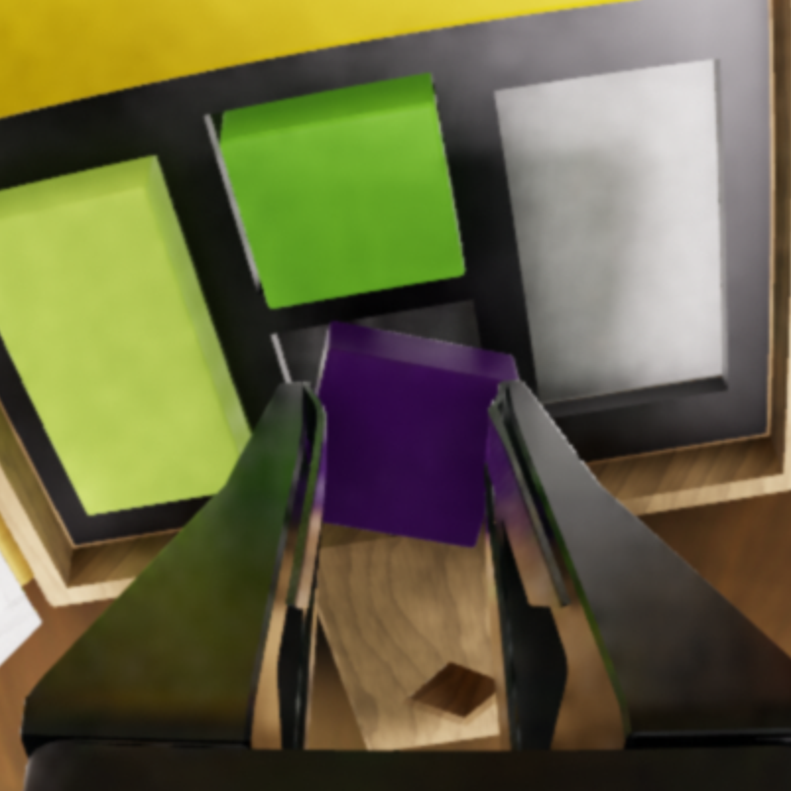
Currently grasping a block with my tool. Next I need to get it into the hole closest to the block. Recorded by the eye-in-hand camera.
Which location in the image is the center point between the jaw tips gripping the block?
[407, 427]

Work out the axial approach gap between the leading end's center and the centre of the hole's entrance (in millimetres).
5.8 mm

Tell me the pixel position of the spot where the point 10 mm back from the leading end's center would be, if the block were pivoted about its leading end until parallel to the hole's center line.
[406, 466]

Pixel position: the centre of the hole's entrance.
[389, 392]

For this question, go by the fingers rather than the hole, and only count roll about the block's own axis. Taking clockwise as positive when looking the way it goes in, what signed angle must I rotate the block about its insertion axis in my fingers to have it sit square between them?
-10°

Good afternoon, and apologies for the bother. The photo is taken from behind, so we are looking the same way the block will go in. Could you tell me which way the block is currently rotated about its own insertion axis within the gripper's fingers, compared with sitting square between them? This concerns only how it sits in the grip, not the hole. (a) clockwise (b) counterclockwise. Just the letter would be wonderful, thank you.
a

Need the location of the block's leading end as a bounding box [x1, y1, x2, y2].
[296, 318, 514, 512]

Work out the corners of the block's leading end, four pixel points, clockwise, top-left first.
[329, 318], [514, 353], [470, 512], [296, 481]

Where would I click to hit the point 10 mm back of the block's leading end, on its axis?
[404, 450]

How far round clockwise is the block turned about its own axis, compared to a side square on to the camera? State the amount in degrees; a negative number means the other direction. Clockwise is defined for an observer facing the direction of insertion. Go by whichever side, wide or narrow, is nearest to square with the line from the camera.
+15

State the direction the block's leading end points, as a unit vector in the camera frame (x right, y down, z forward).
[-0.04, -0.51, 0.86]

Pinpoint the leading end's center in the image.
[402, 418]

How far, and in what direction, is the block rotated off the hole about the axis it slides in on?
23 degrees clockwise

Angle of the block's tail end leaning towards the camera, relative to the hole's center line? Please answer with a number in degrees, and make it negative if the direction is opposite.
+15

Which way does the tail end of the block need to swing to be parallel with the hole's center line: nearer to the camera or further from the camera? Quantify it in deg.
Further, 15 degrees

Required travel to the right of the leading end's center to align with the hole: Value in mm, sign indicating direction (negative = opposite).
-1.7

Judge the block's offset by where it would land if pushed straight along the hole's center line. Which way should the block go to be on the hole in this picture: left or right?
left

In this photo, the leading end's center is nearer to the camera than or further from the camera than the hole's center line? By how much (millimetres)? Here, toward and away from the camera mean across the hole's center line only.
Further, 0.3 mm

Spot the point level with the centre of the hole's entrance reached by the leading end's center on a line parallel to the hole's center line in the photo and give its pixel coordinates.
[400, 393]
